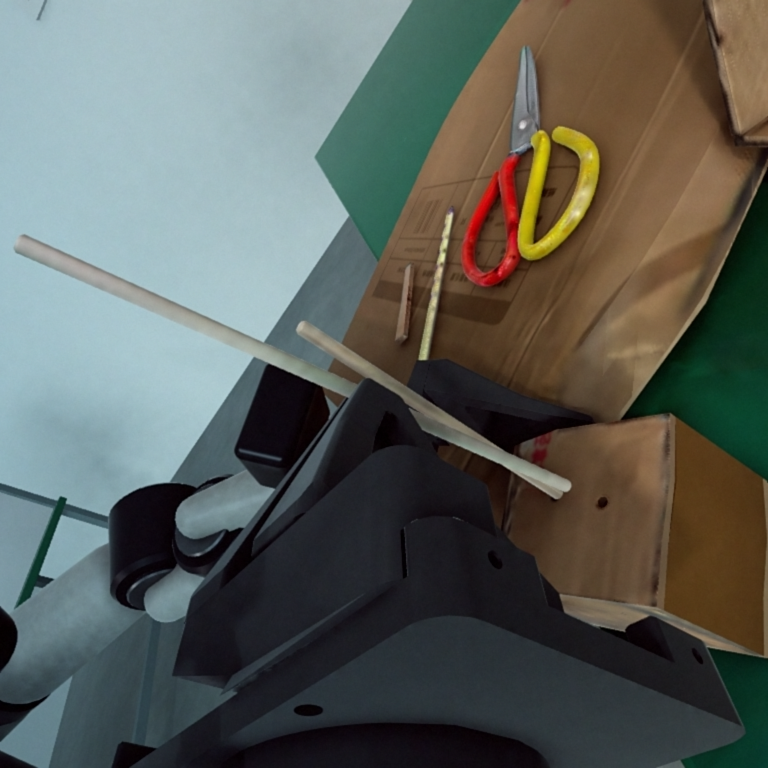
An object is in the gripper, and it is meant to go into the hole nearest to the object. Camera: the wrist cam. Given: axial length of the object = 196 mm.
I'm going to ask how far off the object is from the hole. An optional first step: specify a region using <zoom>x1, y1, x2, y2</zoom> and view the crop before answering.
<zoom>510, 410, 630, 530</zoom>
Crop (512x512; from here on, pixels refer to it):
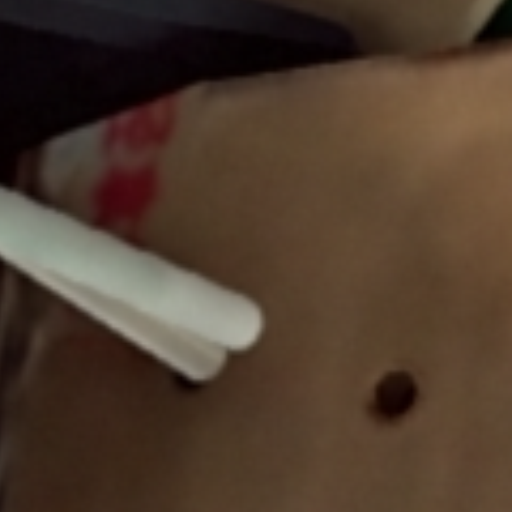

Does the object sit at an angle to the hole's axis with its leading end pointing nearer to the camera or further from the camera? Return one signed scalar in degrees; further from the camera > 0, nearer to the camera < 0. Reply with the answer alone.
4

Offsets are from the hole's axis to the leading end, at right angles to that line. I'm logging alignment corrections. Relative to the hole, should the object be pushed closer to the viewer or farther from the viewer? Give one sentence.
It should be pushed closer to the viewer.

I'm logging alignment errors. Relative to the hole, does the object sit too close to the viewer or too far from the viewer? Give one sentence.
It sits too far from the viewer.

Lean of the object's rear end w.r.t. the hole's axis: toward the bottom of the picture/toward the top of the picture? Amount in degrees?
Down, 3°
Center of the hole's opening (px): x=395, y=393
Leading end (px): x=244, y=325
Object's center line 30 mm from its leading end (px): x=33, y=232

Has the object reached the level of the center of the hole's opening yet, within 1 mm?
No
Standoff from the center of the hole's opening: 11 mm
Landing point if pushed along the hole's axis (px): x=319, y=365
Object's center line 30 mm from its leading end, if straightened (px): x=24, y=208
